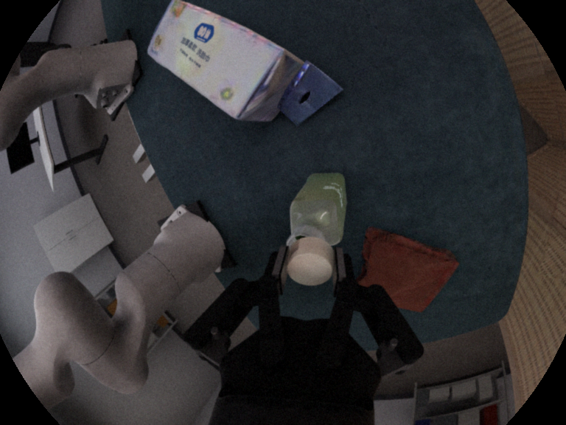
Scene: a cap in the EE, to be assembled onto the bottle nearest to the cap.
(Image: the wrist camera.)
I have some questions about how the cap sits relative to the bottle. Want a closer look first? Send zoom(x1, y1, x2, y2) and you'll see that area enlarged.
zoom(260, 190, 360, 290)
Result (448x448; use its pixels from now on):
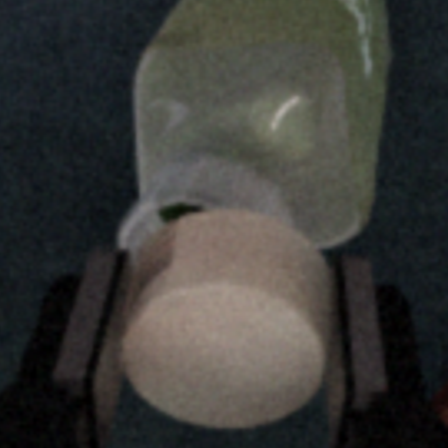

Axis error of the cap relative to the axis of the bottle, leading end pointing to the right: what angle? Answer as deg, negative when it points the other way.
-11

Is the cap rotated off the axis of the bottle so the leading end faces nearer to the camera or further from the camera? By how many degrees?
0°

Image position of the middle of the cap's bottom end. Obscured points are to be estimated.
(230, 288)

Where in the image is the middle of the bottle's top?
(196, 268)

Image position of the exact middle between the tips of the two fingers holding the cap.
(227, 309)

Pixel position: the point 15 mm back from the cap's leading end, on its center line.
(224, 344)

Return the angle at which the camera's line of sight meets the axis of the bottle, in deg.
40

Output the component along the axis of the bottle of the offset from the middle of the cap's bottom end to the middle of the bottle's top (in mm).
3.9

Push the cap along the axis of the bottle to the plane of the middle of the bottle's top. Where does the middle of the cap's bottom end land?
(235, 276)

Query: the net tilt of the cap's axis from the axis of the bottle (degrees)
11
